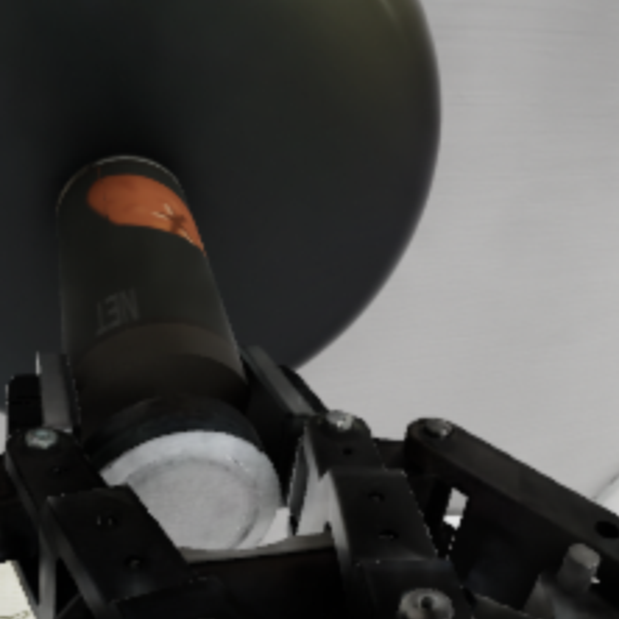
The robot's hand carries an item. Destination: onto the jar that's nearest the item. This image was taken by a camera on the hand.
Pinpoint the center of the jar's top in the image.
[161, 424]
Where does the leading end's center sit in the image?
[166, 477]
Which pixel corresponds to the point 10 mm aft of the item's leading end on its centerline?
[177, 509]
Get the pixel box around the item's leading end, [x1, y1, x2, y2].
[68, 394, 261, 547]
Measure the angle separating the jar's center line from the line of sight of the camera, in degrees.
47.6°
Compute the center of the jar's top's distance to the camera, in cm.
15.8 cm
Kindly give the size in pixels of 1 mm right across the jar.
4.7
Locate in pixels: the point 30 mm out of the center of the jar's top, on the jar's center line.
[181, 540]
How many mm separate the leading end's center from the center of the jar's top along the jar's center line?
11.6 mm
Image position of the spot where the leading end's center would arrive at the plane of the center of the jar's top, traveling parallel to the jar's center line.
[159, 435]
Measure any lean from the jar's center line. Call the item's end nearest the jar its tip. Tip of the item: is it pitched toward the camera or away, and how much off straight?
Away, 10.3°
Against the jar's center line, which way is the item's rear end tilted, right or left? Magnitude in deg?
Right, 5.2°
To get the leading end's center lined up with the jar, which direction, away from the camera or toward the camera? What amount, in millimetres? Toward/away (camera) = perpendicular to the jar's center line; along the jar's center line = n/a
Toward, 3.4 mm
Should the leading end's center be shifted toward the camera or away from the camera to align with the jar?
Toward
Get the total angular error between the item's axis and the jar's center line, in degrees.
11.6°
